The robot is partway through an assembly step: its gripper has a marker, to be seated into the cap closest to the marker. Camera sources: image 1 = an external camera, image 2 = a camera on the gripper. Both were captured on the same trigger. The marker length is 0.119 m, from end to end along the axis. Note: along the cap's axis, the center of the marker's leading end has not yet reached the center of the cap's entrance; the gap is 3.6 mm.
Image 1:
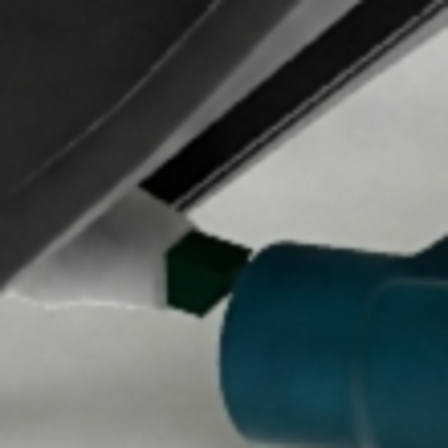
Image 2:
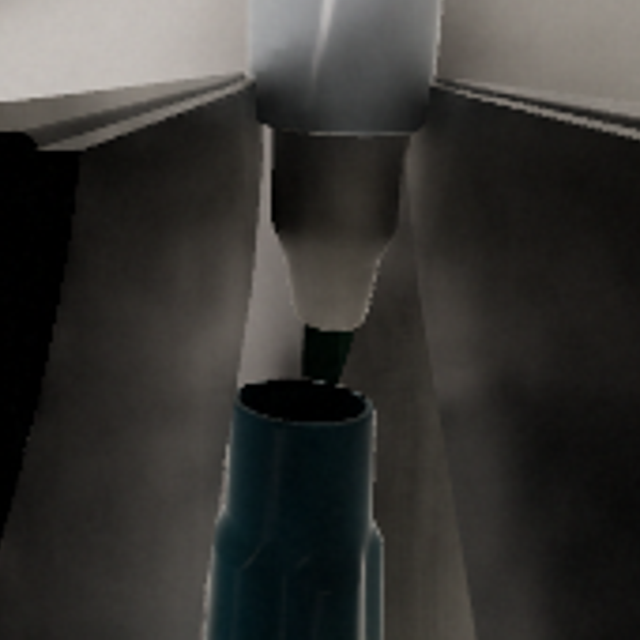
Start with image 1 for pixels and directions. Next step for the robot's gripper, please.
Tilt the marker's tail end 11 deg down in the image and 3 deg away from the camera, pivoting on its leading end. Move the marker 4.0 mm down in the image. Then slide it straight in.
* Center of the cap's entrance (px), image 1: (271, 344)
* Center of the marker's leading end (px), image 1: (241, 280)
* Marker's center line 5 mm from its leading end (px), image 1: (180, 259)
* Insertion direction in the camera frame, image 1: [0.87, 0.07, -0.49]
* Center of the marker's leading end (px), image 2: (324, 373)
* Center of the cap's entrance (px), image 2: (302, 399)
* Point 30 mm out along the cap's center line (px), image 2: (313, 93)
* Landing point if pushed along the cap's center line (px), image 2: (323, 414)
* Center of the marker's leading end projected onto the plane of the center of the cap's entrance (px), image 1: (286, 285)
